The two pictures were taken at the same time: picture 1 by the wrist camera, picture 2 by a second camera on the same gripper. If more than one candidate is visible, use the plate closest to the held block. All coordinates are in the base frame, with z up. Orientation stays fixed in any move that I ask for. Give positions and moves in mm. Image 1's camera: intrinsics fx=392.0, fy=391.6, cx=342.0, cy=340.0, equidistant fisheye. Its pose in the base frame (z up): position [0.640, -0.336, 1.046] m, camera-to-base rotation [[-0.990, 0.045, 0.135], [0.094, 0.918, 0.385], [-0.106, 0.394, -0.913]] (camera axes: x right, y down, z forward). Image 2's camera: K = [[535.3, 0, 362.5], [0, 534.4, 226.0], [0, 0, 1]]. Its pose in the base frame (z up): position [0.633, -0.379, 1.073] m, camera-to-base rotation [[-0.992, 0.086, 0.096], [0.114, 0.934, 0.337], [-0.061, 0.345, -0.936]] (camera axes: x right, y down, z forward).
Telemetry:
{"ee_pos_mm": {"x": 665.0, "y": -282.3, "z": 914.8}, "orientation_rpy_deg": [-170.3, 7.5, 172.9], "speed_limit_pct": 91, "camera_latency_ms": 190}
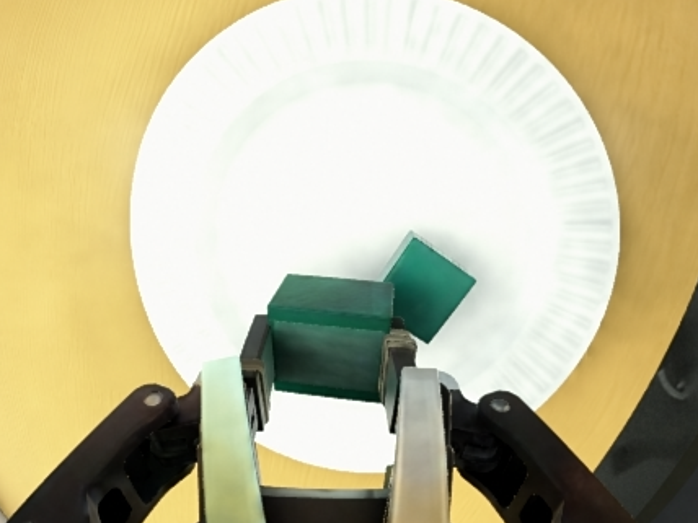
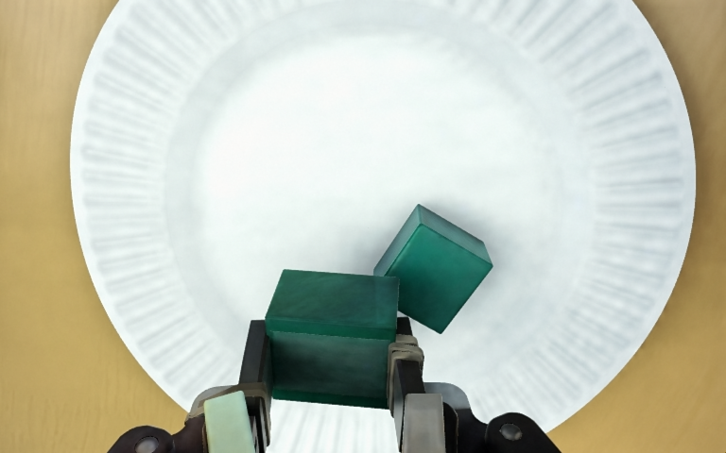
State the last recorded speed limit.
91%
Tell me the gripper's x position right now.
665.0
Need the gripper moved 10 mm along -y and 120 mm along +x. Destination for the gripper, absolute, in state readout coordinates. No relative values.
{"x": 785.0, "y": -292.3, "z": 914.8}
